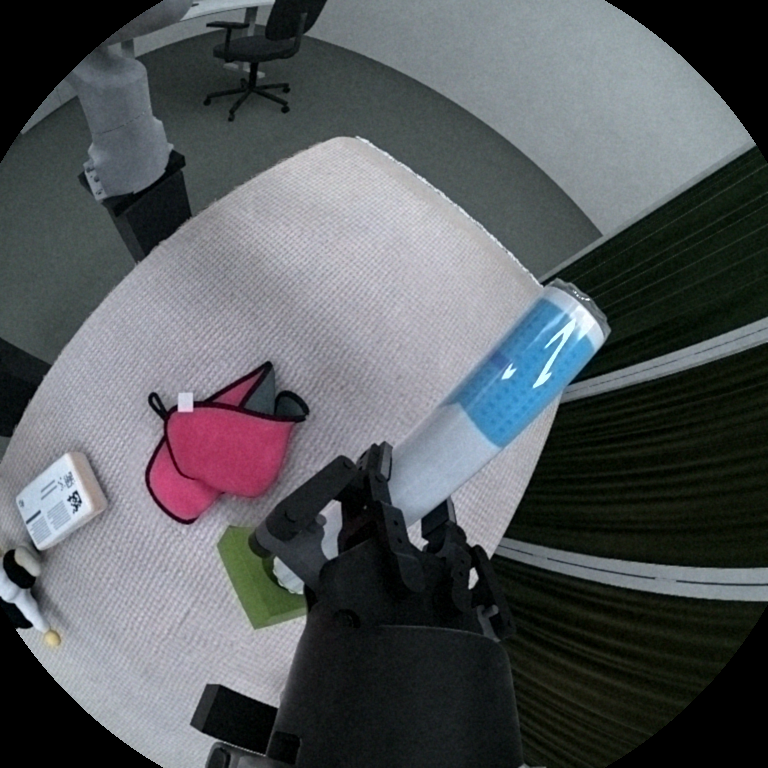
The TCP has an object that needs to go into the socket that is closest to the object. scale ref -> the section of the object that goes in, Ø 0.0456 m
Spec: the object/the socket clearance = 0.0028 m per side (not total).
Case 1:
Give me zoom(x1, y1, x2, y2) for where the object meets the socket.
zoom(210, 430, 440, 660)
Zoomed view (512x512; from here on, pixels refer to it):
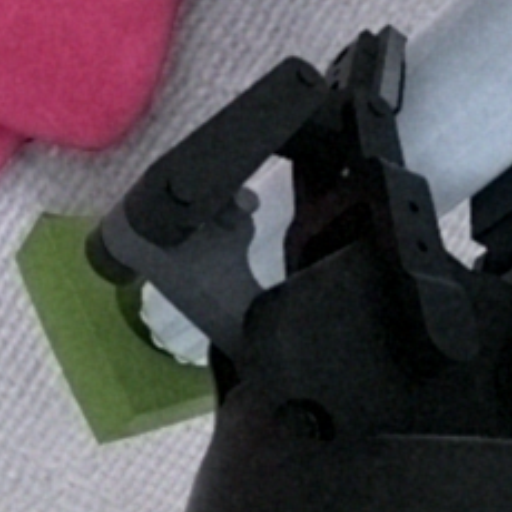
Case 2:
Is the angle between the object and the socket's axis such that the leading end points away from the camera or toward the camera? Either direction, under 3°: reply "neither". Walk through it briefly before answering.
If it were straight, the object would be seen about 45° from end-on
It's seen about 36° from end-on
Its back end leans 45 - 36 = 9° toward the camera, so its leading end points away from the camera
So: away
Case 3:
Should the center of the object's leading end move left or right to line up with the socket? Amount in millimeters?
left, 7.9 mm
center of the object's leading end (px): (189, 316)
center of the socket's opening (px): (171, 307)
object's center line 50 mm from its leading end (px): (254, 268)
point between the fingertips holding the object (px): (440, 107)
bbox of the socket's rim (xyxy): [115, 257, 224, 360]
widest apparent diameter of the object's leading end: 109 px
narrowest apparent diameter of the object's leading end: 83 px
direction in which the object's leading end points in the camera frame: [-0.64, 0.71, 0.29]
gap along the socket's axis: 5.0 mm
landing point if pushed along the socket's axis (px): (184, 322)
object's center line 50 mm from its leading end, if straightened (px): (256, 250)
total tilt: 10°
